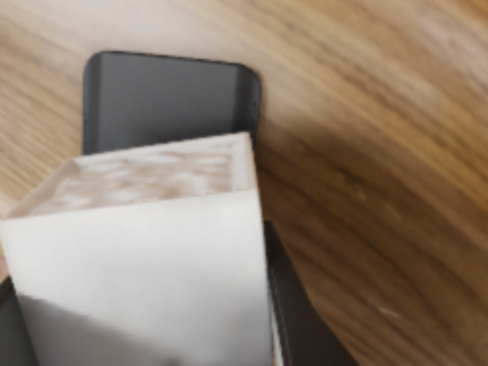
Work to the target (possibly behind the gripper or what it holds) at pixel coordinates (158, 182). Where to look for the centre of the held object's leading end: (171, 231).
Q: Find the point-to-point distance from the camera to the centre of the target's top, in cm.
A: 19.0 cm
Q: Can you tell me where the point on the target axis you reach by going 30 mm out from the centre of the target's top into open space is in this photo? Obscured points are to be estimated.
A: (133, 213)
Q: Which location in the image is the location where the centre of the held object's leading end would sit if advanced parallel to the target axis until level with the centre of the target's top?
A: (194, 192)
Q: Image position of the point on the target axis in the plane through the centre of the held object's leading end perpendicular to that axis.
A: (129, 218)
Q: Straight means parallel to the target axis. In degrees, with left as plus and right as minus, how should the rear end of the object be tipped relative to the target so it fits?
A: +7°
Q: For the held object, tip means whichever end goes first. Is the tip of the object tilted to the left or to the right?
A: The tip is tilted to the left.
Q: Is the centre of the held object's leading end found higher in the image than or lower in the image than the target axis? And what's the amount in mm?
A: lower, 2 mm
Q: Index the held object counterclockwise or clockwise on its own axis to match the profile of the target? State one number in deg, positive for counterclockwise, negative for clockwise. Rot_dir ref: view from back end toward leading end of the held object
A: -15
